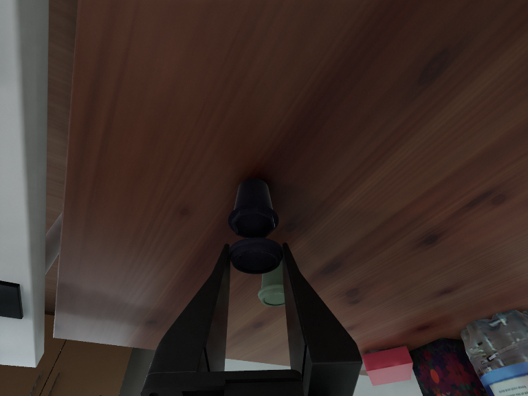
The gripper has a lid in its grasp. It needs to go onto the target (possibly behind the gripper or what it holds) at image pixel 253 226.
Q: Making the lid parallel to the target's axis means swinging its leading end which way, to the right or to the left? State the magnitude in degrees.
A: Left, 1°
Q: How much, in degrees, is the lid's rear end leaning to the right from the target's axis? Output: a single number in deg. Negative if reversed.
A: -1
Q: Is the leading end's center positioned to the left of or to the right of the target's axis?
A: Right
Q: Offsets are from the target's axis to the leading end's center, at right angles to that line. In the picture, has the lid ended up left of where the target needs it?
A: No
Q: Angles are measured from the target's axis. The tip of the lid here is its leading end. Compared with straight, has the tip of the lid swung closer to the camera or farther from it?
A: closer
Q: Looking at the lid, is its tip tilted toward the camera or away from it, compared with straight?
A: toward
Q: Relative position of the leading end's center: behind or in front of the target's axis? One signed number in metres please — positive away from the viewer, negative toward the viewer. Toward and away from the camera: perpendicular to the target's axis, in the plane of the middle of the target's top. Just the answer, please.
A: +0.005
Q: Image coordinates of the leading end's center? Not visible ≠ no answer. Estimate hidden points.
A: (256,253)
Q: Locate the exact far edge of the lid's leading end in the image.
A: (256,266)
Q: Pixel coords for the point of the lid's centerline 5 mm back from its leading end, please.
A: (256,259)
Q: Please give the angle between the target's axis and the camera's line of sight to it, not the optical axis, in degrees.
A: 50°
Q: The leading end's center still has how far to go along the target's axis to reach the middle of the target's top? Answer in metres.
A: 0.018 m
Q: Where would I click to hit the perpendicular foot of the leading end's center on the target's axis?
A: (253,248)
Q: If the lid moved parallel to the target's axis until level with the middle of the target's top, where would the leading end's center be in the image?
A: (255,231)
